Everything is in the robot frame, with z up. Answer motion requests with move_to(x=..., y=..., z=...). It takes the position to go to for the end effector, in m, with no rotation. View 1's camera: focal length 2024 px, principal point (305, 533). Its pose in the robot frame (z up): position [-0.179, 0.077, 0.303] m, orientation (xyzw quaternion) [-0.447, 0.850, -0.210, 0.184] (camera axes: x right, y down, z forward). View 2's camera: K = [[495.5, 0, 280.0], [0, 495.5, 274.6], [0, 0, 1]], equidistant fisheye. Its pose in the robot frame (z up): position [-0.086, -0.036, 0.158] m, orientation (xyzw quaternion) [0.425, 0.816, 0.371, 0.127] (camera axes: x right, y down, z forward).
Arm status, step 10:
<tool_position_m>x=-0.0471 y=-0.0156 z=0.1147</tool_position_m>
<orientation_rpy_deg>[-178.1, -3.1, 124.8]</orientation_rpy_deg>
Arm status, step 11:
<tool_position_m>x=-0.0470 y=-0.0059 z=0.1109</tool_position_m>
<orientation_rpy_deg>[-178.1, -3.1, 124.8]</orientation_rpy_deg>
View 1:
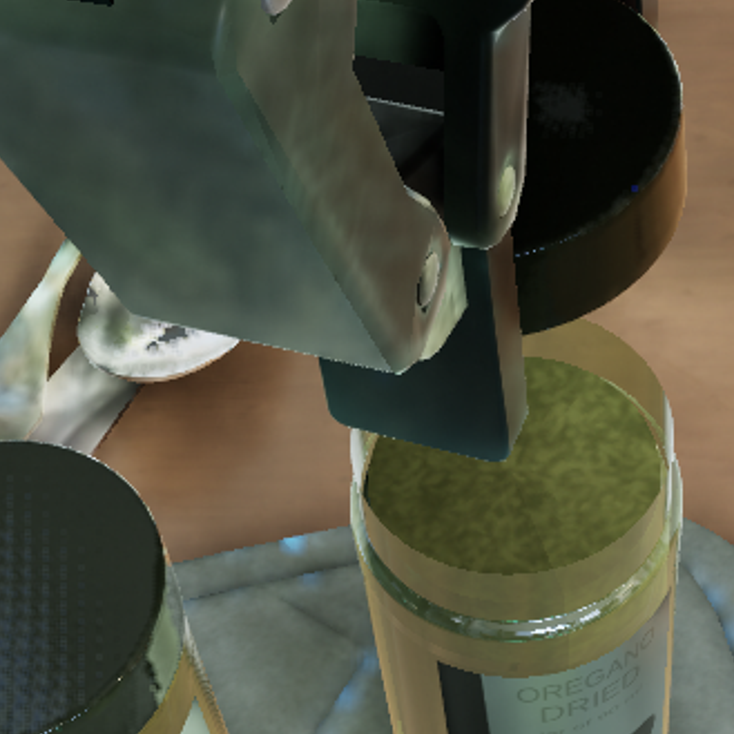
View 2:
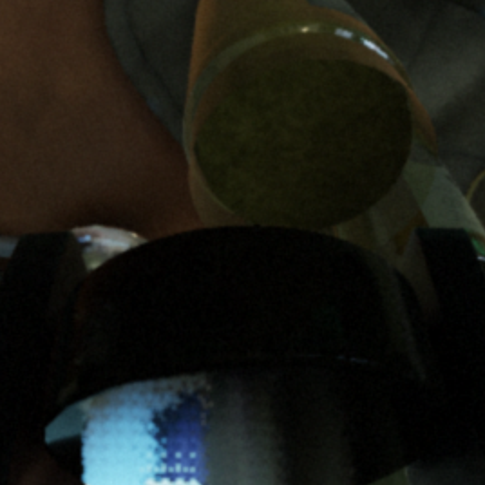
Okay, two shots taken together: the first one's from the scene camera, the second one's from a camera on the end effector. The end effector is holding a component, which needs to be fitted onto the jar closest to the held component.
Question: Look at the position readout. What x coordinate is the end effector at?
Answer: -0.0470 m
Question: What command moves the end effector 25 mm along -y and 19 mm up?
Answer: move_to(x=-0.0470, y=-0.0309, z=0.1299)
